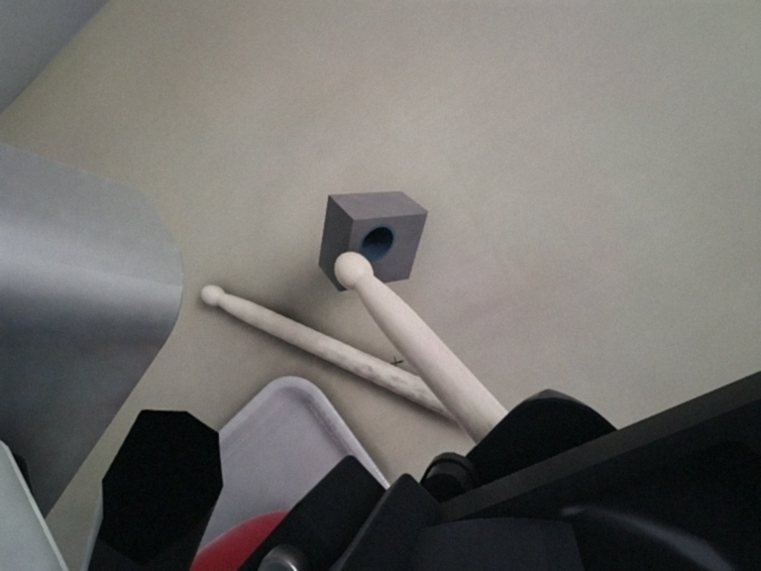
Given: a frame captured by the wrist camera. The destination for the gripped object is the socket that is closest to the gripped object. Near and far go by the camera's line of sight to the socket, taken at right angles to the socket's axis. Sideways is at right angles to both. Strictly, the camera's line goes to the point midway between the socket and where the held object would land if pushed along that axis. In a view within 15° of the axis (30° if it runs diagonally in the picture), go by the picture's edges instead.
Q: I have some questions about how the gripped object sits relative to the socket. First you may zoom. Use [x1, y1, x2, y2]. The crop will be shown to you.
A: [270, 190, 450, 370]
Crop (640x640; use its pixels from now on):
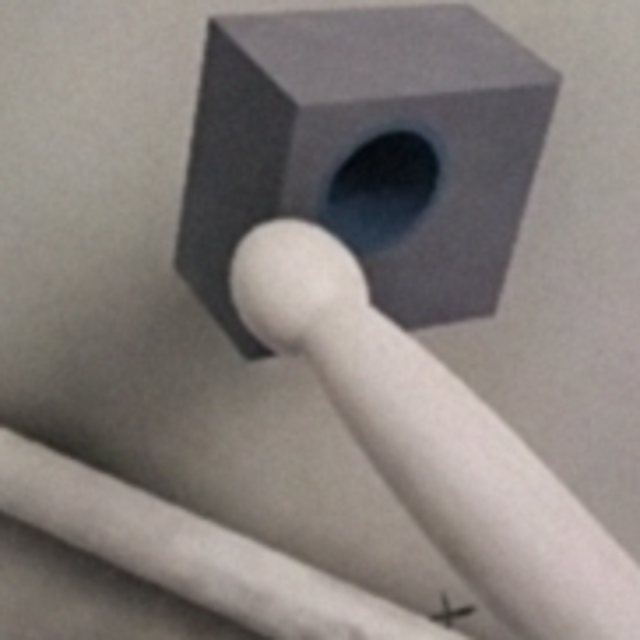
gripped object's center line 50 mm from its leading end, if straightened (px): (479, 500)

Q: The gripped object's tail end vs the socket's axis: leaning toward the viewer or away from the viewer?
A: away

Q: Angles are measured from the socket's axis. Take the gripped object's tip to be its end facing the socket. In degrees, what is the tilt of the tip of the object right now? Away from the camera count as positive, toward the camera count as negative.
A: -7.1°
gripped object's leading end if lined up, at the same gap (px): (394, 200)
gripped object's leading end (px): (256, 242)
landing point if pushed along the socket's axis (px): (245, 229)
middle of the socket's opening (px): (383, 189)

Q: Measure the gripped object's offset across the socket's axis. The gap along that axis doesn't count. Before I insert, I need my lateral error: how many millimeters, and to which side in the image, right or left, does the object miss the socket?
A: 16.3 mm, left

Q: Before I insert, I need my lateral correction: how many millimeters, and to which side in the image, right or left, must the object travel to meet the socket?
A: 16.3 mm, right

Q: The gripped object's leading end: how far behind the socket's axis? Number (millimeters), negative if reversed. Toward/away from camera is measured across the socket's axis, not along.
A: -11.5
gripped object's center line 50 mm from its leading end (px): (501, 520)
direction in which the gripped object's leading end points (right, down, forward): [-0.57, -0.62, 0.54]
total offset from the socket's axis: 19.9 mm
